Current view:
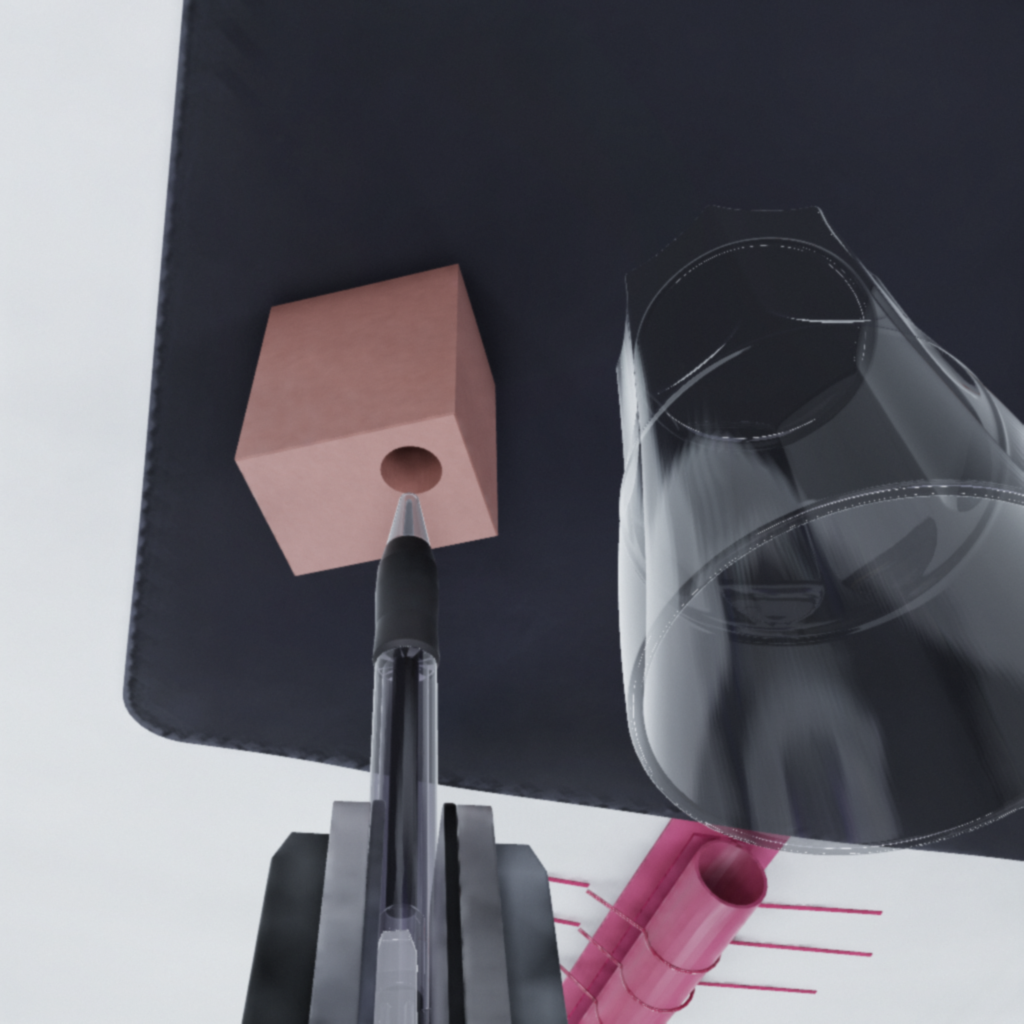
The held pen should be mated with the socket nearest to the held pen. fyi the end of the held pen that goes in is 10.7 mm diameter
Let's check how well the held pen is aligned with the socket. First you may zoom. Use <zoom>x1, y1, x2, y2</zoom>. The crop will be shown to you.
<zoom>250, 320, 570, 640</zoom>
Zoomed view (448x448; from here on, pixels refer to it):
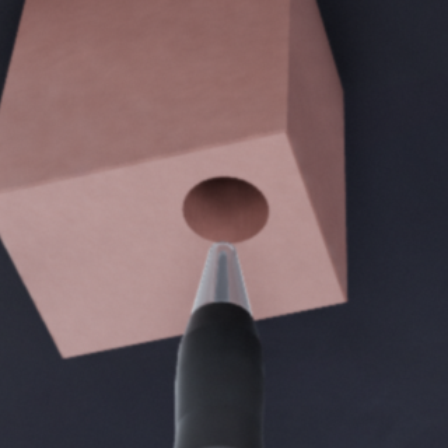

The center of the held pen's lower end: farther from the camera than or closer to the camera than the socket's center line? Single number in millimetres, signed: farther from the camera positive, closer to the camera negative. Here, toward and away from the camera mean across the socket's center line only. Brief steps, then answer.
Leading end at (222, 250), socket at (225, 210)
Gap along the axis ≈ 14.6 mm
Pushed straight in, it lands at (227, 180)
Its miss has a component of 30.1 px closer to the camera
Scale that way ≈ 5.65 px/mm
Offset = 30.1 / 5.65 = 5.3 mm
Answer: -5.3

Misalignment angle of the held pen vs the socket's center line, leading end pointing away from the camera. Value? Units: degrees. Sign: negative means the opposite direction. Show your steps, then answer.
If it were straight, the held pen would be seen about 41° from end-on
It's seen about 42° from end-on
Its back end leans 42 - 41 = 1° farther from the camera, so its leading end points closer to the camera
Answer: -1

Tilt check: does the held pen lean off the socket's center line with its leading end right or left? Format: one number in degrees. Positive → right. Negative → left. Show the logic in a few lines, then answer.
Leading end at (222, 250)
30 mm back along its center line: (219, 422)
If it were straight, that would be at (211, 417)
The difference has a component of 7.9 px right
At about 8.58 px/mm, that's 7.9 / 8.58 = 0.9 mm
Its back end leans asin(0.9 / 30) = 2° that way, so its leading end points left
Answer: -2

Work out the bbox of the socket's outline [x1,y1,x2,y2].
[182, 176, 268, 243]

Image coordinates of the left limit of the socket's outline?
(182, 207)

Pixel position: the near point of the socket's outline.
(228, 176)

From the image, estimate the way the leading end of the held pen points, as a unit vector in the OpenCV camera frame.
[-0.05, -0.68, 0.73]

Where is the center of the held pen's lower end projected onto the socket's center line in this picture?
(221, 280)

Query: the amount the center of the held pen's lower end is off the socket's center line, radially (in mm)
5.3
